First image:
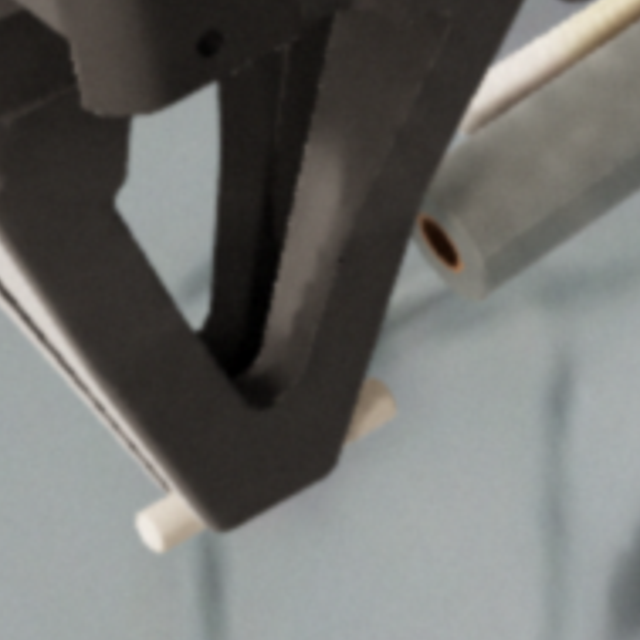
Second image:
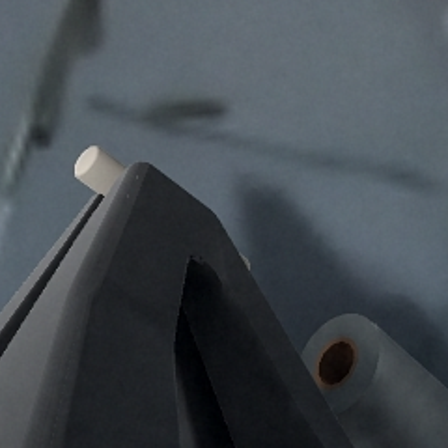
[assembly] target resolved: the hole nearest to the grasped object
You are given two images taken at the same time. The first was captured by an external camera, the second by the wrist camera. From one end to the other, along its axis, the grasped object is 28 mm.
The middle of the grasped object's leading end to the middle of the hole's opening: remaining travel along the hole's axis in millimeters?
12.6 mm

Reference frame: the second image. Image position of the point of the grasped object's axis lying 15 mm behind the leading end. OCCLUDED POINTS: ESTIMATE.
[160, 216]

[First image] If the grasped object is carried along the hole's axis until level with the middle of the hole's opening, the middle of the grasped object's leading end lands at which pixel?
[486, 324]

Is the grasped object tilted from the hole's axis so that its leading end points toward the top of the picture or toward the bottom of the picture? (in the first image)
Down

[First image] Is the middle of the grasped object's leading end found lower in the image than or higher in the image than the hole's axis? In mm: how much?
9.1 mm lower

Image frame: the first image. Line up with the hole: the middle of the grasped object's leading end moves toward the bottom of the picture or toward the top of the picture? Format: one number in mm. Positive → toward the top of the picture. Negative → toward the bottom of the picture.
9.1

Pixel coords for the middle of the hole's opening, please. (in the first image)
[440, 243]

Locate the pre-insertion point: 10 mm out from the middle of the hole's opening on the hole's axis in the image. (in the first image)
[358, 299]

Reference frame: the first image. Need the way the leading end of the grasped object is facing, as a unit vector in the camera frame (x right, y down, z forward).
[0.80, -0.47, 0.37]

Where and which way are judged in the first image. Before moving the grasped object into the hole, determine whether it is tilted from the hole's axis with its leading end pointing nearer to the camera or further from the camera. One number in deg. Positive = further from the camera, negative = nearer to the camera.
4

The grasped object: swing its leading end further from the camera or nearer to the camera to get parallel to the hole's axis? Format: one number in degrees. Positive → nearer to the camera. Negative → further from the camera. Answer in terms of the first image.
4

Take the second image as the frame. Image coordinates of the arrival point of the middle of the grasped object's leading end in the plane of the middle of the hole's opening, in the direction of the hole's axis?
[301, 328]

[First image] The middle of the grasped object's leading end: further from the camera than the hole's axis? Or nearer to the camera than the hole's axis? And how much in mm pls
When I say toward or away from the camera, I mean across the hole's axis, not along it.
2.7 mm further

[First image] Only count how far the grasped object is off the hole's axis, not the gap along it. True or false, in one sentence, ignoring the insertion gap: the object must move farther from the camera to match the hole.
False, it must not move farther from the camera.

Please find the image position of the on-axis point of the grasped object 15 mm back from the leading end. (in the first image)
[259, 469]

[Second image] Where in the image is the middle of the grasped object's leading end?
[239, 275]

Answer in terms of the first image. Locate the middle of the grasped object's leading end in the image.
[385, 395]

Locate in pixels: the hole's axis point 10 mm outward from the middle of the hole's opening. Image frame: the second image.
[283, 317]

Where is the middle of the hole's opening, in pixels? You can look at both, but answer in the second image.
[336, 362]
